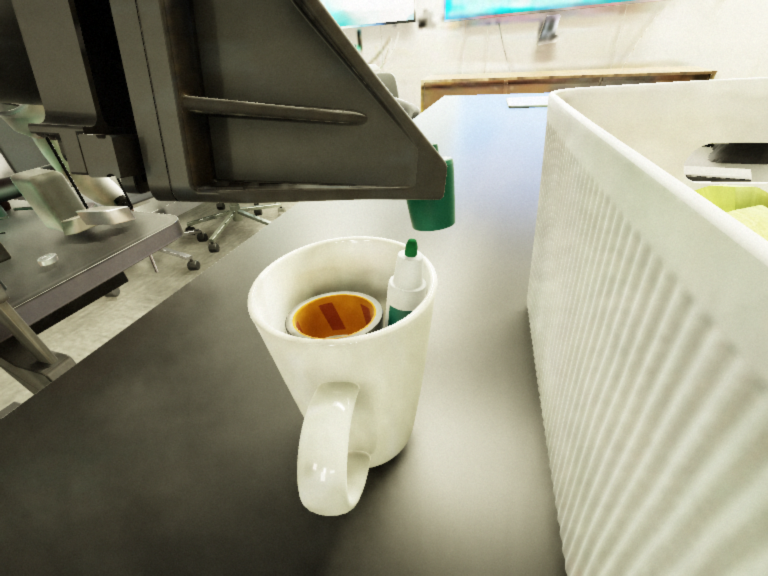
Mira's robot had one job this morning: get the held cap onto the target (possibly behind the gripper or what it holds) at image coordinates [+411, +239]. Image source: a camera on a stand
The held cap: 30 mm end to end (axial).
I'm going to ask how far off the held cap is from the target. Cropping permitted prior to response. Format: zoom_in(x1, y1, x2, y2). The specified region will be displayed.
zoom_in(380, 170, 480, 270)
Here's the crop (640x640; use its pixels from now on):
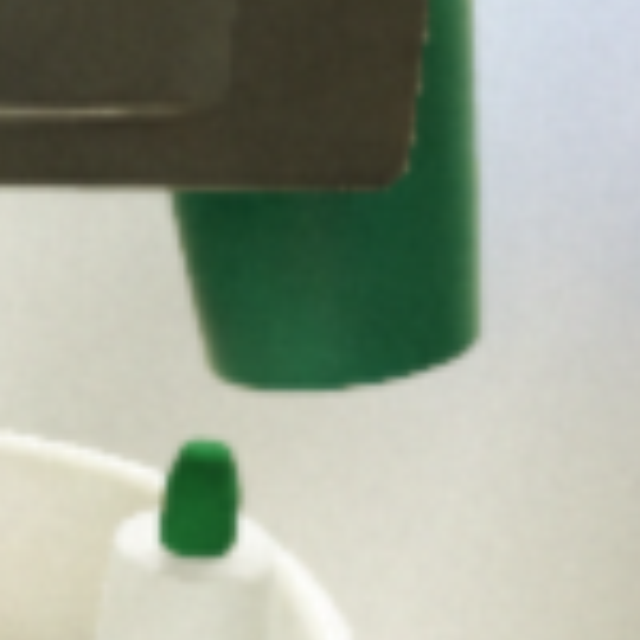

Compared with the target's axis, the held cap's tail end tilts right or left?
left

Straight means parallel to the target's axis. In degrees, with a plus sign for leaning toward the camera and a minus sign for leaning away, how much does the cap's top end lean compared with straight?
-9°
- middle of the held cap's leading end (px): x=342, y=353
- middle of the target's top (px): x=204, y=446
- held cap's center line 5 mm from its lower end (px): x=334, y=274
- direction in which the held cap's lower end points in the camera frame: [0.16, 0.89, 0.42]
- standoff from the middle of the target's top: 7.1 mm
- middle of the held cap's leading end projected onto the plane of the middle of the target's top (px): x=339, y=456
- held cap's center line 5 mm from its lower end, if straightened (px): x=344, y=277
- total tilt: 11°
